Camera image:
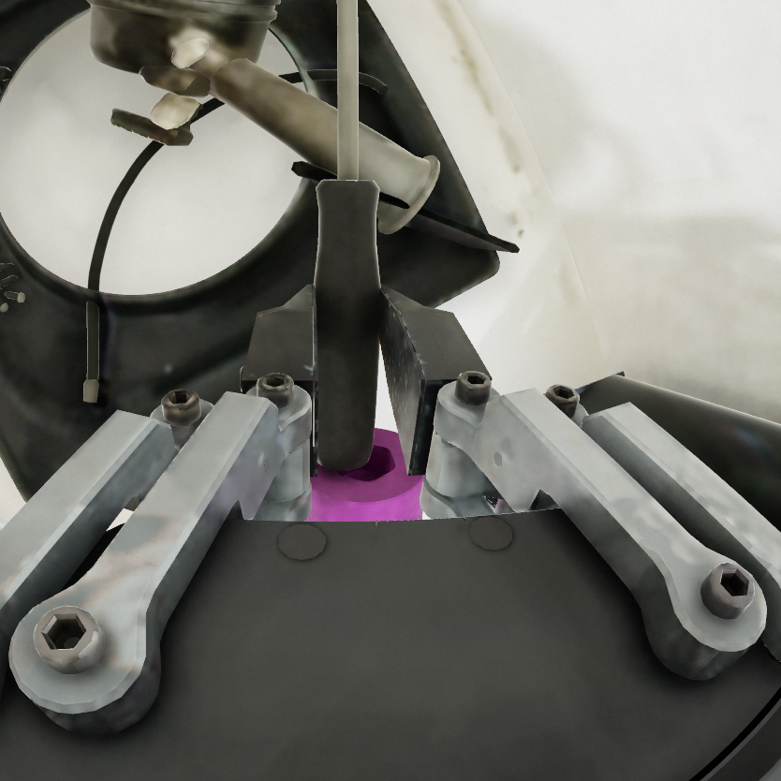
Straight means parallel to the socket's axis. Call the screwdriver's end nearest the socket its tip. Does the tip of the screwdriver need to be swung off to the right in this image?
Yes.
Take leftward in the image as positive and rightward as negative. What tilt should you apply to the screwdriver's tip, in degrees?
-3°
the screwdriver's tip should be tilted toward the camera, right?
no
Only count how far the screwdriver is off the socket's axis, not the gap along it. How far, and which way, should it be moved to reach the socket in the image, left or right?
6.6 mm right
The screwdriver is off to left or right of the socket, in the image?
Left
